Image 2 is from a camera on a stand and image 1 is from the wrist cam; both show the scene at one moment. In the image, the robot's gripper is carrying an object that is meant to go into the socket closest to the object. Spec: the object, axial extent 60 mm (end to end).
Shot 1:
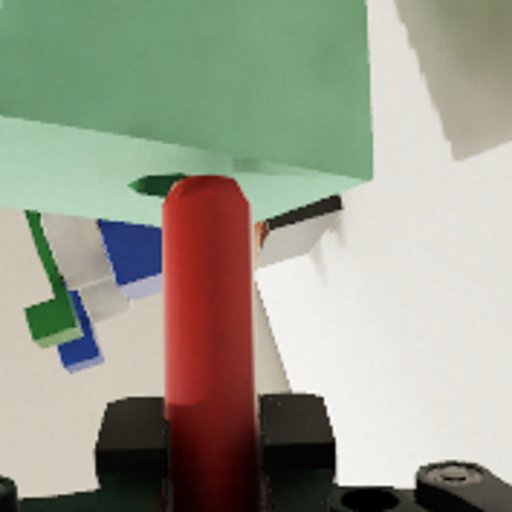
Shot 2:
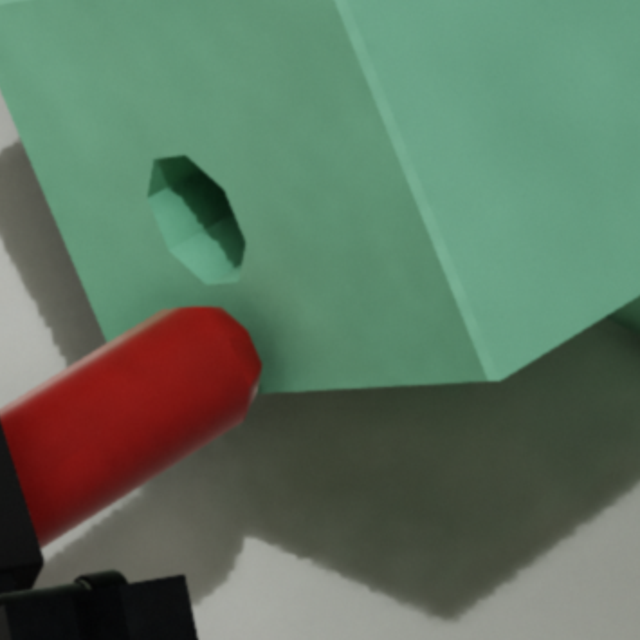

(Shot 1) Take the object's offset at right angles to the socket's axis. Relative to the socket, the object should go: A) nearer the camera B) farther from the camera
B
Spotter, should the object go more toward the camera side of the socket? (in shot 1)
No
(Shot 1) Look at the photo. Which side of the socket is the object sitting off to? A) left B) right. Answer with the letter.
B
